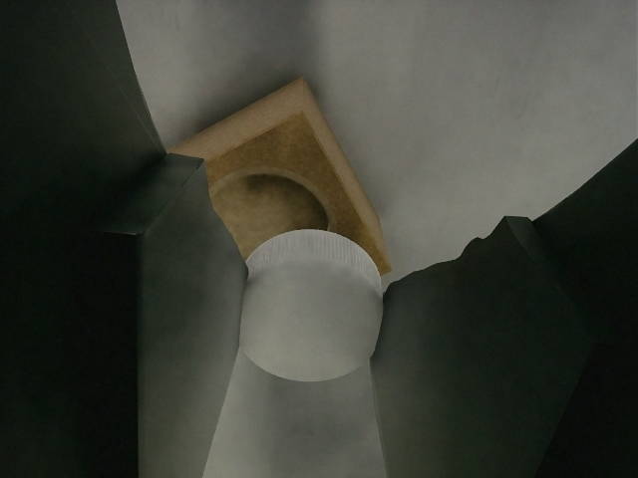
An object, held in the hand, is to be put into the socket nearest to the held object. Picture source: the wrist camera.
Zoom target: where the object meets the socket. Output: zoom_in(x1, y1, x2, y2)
zoom_in(80, 80, 470, 470)
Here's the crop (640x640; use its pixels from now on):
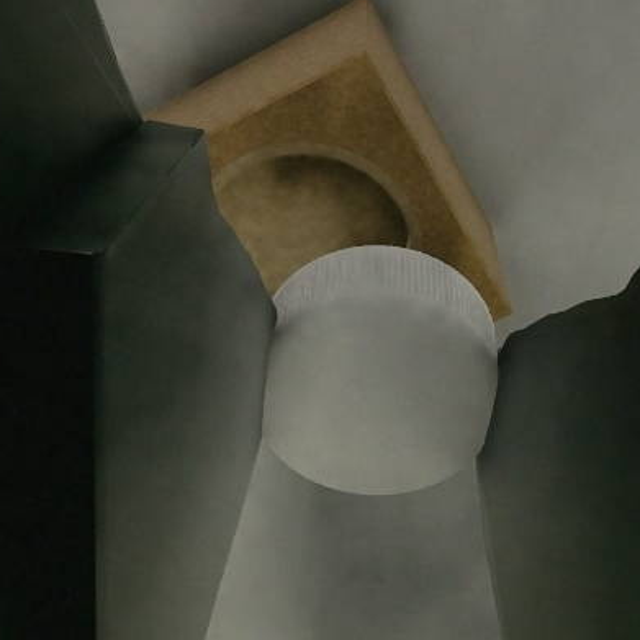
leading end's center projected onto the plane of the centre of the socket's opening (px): (377, 263)
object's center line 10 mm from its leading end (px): (376, 399)
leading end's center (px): (377, 347)
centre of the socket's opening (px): (305, 250)
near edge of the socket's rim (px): (309, 154)
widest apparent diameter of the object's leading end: 235 px
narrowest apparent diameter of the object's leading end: 192 px
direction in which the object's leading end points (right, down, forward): [0.00, -0.50, 0.87]
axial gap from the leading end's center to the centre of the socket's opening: 20.1 mm

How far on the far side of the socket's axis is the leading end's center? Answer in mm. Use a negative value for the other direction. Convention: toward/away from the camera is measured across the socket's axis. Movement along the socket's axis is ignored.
1.3
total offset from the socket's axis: 10.1 mm
